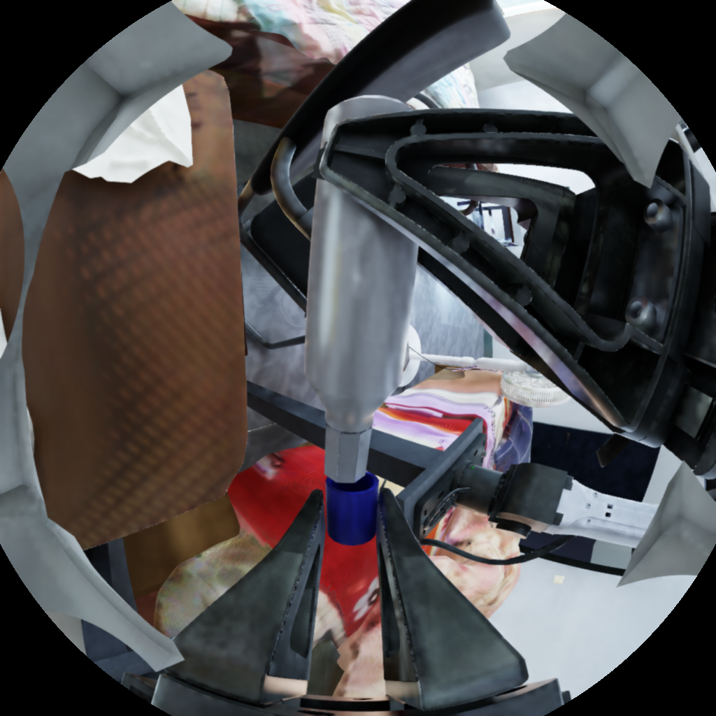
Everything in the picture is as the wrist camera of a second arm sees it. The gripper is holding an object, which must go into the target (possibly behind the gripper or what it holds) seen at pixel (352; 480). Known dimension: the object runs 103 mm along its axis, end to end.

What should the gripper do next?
Swing the object's tail end 4 degrees left and 15 degrees away from the camera, pivoting on its leading end. Move the object 2.6 mm right and 2.8 mm away from the camera. Then guide it straight in.
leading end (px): [344, 469]
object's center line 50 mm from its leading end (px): [358, 309]
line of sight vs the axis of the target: 61 degrees
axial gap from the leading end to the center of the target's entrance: 5.8 mm
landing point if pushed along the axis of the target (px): [344, 484]
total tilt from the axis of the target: 15 degrees
